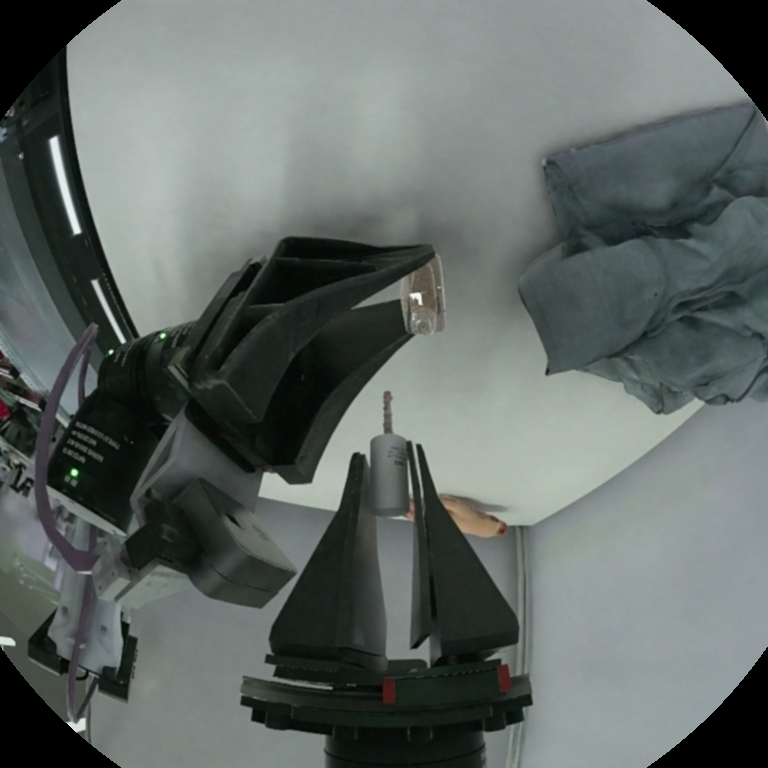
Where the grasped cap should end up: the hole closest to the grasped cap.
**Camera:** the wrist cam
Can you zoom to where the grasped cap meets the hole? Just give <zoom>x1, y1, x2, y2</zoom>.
<zoom>290, 300, 470, 480</zoom>
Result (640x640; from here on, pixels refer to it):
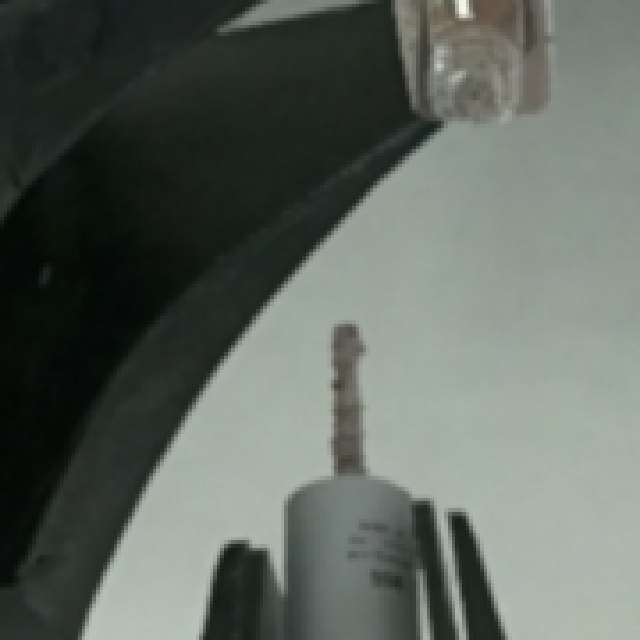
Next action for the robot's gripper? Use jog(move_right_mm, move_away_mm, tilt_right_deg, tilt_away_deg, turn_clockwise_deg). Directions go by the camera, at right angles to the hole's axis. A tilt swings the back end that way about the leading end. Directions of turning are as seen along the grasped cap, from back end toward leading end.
jog(14.4, -19.6, -5, -1, 0)
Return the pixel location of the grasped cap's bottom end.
(346, 325)
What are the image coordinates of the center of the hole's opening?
(474, 101)
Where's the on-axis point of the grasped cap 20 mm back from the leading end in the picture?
(349, 465)
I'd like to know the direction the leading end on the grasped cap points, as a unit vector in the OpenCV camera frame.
[-0.01, -0.79, 0.62]
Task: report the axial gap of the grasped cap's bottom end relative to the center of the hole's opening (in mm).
21.0
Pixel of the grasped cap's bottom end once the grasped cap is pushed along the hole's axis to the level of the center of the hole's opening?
(358, 204)
